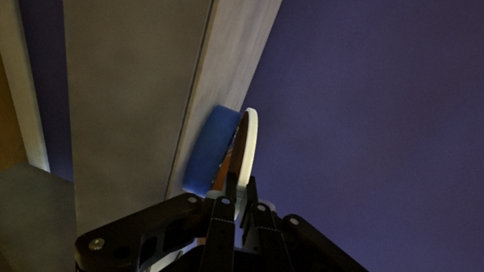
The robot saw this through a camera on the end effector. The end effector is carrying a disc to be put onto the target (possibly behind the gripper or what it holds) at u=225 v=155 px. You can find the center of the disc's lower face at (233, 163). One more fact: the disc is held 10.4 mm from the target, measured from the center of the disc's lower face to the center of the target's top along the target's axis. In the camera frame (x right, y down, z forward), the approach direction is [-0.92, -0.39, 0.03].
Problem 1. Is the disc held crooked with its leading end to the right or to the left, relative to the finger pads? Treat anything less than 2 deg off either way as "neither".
Left
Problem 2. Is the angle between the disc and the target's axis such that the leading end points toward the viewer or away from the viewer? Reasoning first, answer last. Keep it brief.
If it were straight, the disc would be seen about 90° from end-on
It's seen about 96° from end-on
Its back end leans 96 - 90 = 6° away from the viewer, so its leading end points toward the viewer
Final answer: Toward
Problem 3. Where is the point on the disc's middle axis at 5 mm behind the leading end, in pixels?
(239, 164)
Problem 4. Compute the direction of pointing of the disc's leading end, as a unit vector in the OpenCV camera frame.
[-0.97, -0.22, -0.07]
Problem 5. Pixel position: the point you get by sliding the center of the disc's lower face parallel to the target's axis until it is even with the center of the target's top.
(223, 158)
